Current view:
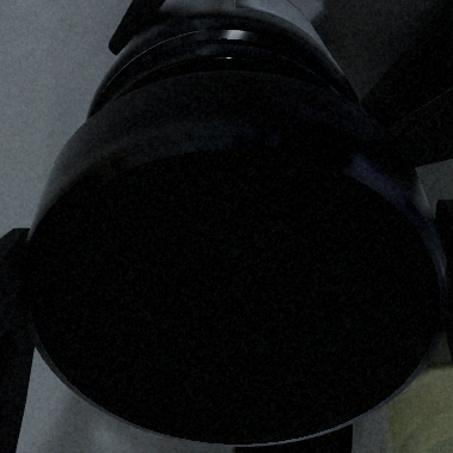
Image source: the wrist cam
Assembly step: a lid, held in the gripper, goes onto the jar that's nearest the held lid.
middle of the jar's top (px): [225, 206]
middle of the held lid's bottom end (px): [232, 233]
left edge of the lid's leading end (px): [41, 233]
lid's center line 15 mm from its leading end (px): [233, 304]
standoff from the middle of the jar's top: 12.3 mm
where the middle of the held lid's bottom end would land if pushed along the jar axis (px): [231, 201]
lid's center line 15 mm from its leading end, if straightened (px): [233, 280]
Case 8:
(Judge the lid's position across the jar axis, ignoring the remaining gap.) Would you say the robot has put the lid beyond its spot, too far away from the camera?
No
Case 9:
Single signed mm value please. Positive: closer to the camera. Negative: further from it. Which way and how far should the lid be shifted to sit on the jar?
-0.8
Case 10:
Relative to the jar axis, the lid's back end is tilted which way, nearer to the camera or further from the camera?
further
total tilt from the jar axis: 17°
